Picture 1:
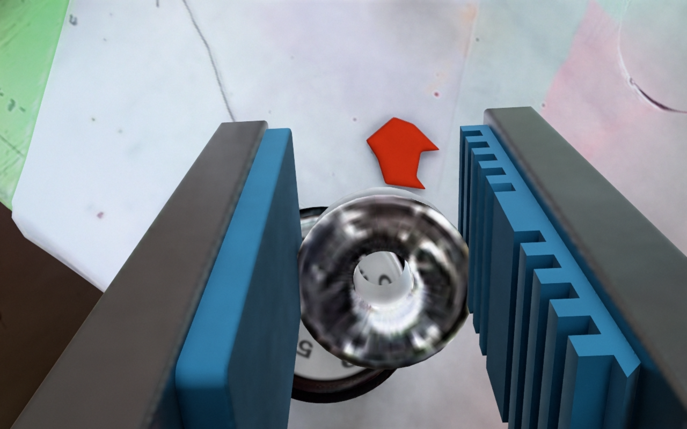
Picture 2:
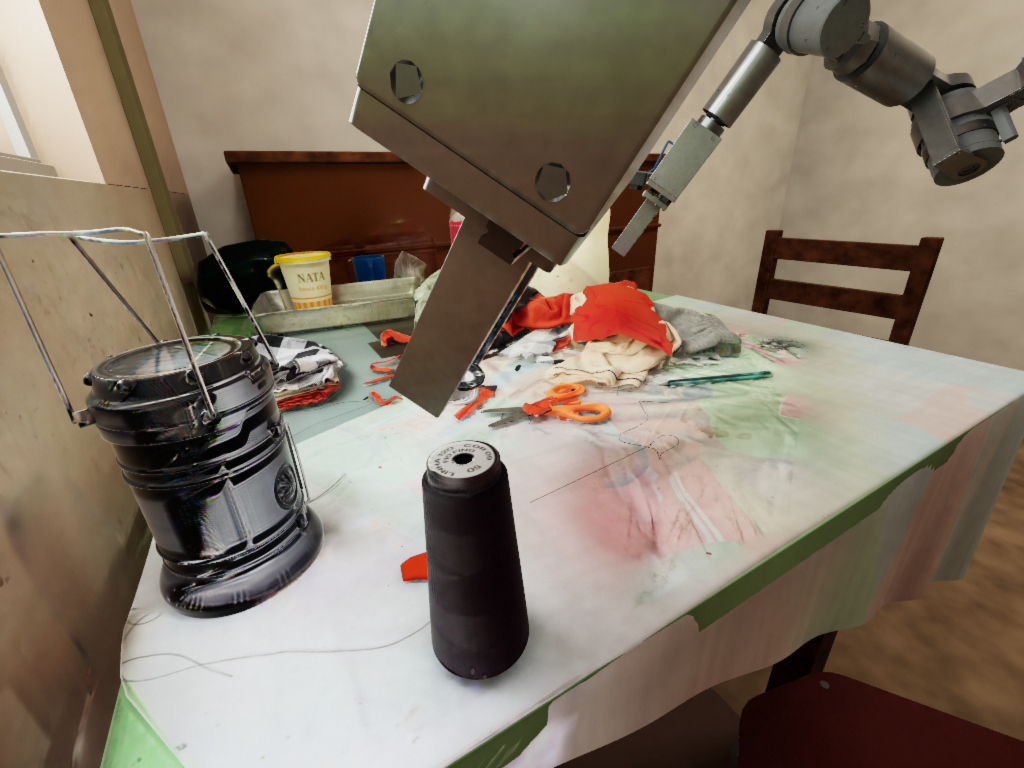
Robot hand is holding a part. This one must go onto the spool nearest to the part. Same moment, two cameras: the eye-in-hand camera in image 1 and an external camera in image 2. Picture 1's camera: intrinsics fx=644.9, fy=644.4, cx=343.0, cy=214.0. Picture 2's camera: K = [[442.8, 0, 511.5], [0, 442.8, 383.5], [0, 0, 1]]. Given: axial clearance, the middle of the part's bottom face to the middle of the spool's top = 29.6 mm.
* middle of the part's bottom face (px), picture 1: [381, 262]
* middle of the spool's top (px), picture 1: [325, 301]
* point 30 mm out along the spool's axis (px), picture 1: [334, 298]
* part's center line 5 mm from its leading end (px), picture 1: [382, 273]
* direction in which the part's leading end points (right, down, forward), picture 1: [0.03, -0.20, 0.98]
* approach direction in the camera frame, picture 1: [-0.07, 0.15, 0.99]
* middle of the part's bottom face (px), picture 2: [454, 389]
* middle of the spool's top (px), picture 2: [463, 459]
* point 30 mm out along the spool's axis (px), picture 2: [457, 396]
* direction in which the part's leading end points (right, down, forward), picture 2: [-0.26, 0.78, 0.57]
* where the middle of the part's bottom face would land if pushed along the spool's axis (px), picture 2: [459, 449]
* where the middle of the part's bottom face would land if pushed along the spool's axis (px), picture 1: [360, 274]

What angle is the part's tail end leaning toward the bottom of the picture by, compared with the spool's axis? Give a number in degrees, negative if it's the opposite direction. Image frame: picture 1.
+20

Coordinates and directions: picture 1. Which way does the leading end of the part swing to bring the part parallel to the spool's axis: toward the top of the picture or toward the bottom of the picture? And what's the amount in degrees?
down, 20°

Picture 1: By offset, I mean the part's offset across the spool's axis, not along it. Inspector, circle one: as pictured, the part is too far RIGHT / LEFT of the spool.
Right

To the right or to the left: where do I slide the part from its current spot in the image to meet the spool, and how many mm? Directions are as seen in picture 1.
To the left, 6.3 mm

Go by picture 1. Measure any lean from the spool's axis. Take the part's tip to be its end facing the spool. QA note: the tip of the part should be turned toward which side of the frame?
Left

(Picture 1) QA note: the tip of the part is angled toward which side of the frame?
Right

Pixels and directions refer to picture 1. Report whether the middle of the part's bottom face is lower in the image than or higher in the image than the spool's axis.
higher

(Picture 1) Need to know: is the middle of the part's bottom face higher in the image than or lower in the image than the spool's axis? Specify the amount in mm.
higher, 4.8 mm

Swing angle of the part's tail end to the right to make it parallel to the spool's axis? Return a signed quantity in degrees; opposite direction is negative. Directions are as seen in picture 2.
-15

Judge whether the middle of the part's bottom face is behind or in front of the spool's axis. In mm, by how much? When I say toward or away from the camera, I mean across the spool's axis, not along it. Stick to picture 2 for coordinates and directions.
behind, 7.9 mm

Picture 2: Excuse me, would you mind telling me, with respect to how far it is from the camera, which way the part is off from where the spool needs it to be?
Too far from the camera
